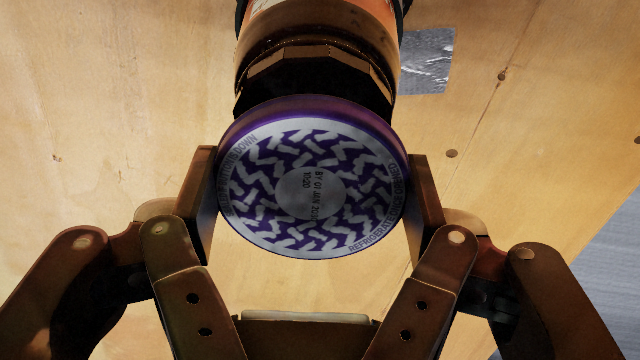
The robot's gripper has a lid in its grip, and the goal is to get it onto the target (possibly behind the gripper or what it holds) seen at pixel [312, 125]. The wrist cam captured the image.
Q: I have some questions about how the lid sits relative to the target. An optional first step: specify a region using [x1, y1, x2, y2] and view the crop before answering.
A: [170, 20, 450, 300]
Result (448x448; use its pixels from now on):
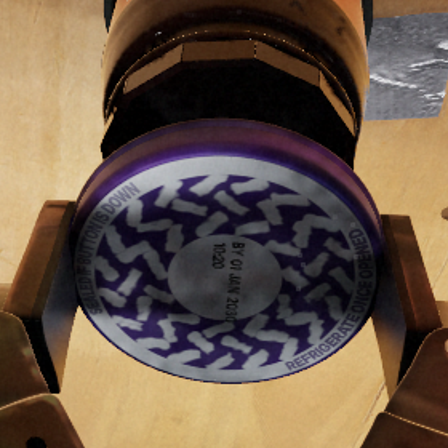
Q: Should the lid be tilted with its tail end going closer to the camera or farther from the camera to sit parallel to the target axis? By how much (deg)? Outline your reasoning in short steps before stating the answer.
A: Leading end at (226, 252)
10 mm back along its center line: (224, 283)
If it were straight, that would be at (224, 285)
The difference has a component of 2.5 px closer to the camera
At about 3.32 px/mm, that's 2.5 / 3.32 = 0.8 mm
Its tail end leans asin(0.8 / 10) = 5° that way, so its leading end points farther from the camera
Answer: 5° farther
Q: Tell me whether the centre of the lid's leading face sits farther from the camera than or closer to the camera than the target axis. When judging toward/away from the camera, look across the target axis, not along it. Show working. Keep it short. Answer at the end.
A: Leading end at (226, 252), target at (227, 169)
Gap along the axis ≈ 25.5 mm
Pushed straight on, it lands at (231, 177)
Its miss has a component of 7.8 px farther from the camera
Scale that way ≈ 3.3 px/mm
Offset = 7.8 / 3.3 = 2.4 mm
Answer: Farther
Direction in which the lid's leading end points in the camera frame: [0.03, -0.65, 0.76]
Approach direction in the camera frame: [0.04, -0.70, 0.71]
